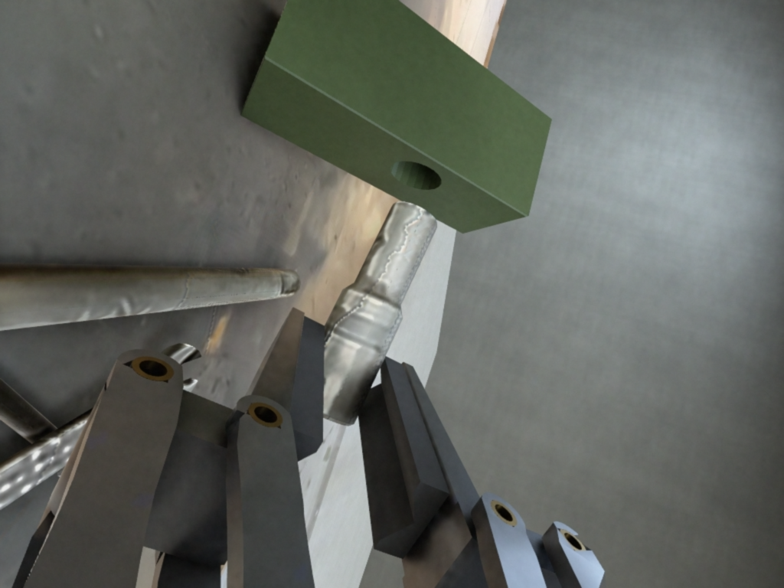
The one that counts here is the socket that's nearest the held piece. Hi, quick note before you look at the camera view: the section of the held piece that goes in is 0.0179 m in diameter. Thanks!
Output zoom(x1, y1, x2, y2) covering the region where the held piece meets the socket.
zoom(210, 130, 540, 460)
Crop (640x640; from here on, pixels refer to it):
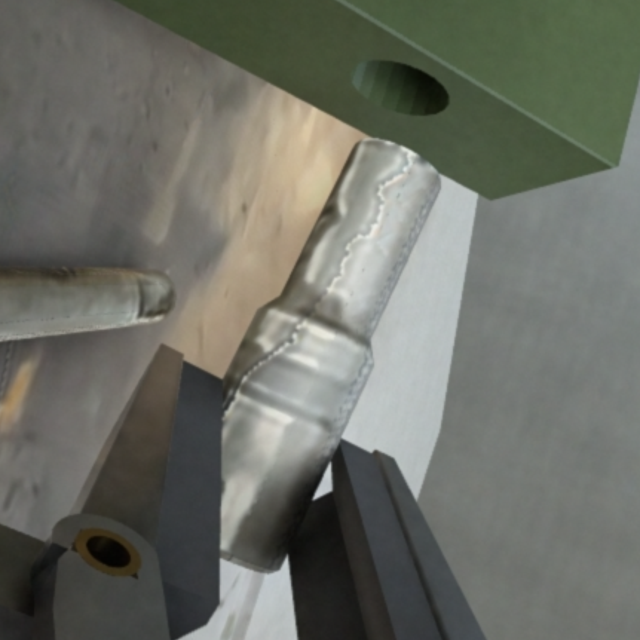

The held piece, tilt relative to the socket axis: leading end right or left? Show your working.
Leading end at (398, 164)
50 mm back along its center line: (281, 410)
If it were straight, that would be at (320, 425)
The difference has a component of 42.2 px left
At about 5.77 px/mm, that's 42.2 / 5.77 = 7.3 mm
Its tail end leans asin(7.3 / 50) = 8° that way, so its leading end points right
Answer: right

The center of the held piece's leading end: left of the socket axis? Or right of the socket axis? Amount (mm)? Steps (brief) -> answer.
Leading end at (398, 164), socket at (399, 89)
Gap along the axis ≈ 14.4 mm
Pushed straight in, it lands at (419, 95)
Its miss has a component of 20.4 px right
Scale that way ≈ 5.32 px/mm
Offset = 20.4 / 5.32 = 3.8 mm
Answer: 3.8 mm right
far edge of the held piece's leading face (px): (393, 180)
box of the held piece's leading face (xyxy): [354, 136, 443, 189]
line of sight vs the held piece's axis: 69°
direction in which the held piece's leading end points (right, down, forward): [0.42, -0.89, 0.18]
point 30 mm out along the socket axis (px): (355, 235)
